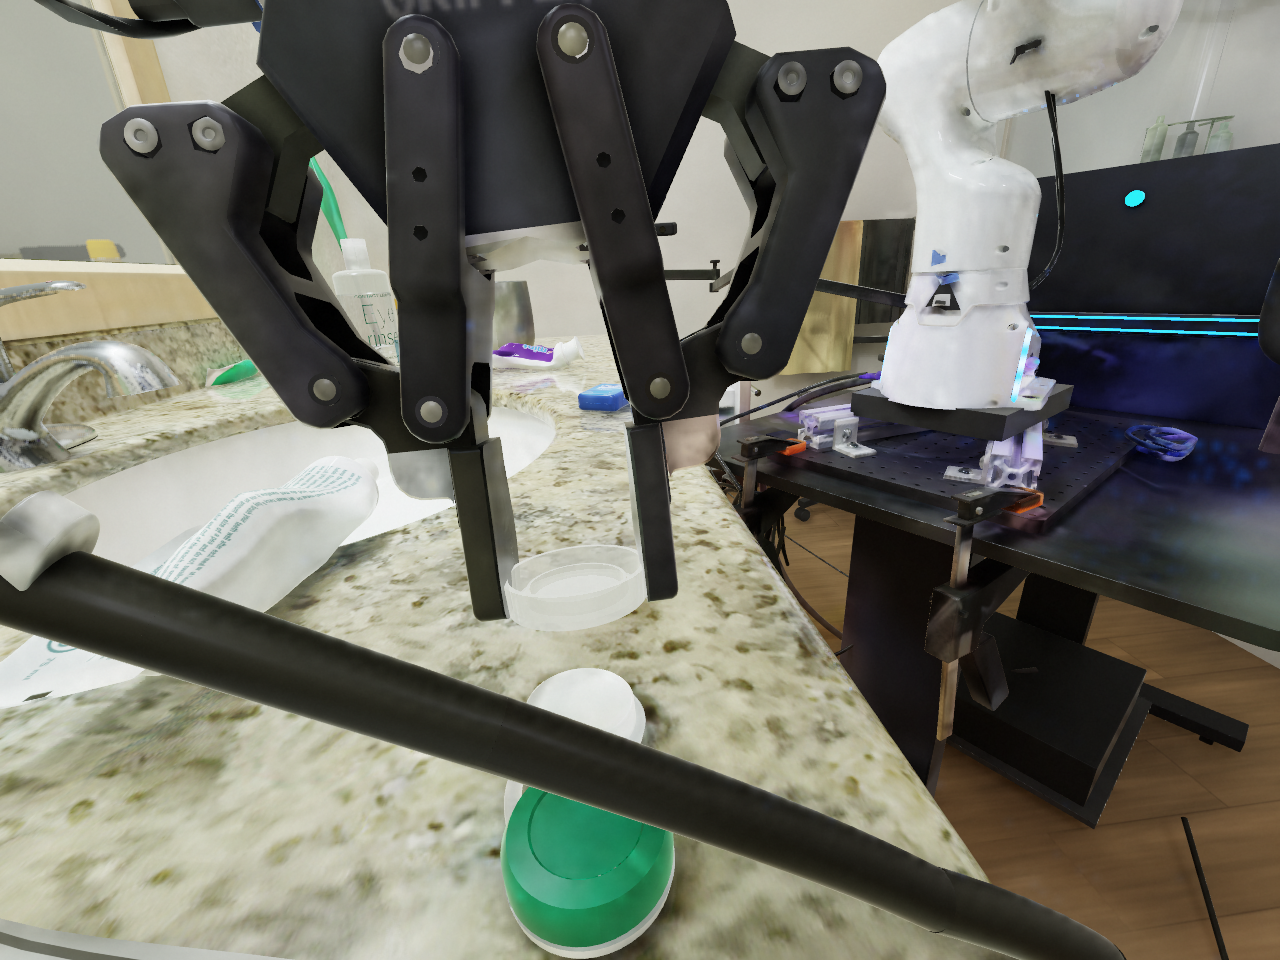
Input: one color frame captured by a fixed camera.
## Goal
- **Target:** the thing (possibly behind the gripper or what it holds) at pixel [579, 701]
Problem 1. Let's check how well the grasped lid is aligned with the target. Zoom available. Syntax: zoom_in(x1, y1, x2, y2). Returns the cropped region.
zoom_in(440, 500, 760, 820)
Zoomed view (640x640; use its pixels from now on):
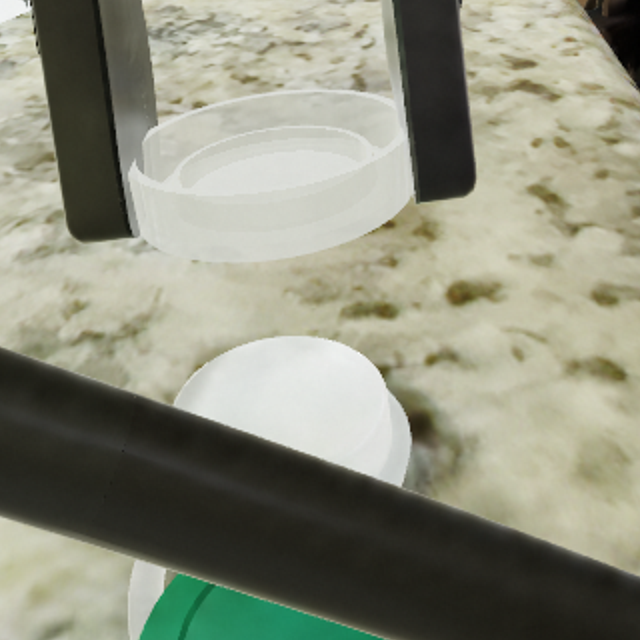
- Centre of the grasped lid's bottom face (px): x=277, y=195
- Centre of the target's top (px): x=279, y=402
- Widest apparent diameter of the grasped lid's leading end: 281 px
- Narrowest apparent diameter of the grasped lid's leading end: 112 px
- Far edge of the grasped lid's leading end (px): x=272, y=146
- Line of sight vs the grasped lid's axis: 67°
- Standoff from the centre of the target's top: 31.2 mm
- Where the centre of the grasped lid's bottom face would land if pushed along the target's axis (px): x=298, y=413

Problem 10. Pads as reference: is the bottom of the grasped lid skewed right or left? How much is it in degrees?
Left, 1°

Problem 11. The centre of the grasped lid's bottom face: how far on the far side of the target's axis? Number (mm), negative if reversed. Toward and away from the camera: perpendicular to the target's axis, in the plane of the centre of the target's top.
-2.4

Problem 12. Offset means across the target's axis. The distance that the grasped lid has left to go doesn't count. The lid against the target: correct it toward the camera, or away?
away

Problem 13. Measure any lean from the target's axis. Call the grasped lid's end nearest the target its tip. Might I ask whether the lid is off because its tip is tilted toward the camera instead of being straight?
Yes

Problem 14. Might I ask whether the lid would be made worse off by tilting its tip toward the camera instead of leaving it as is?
Yes
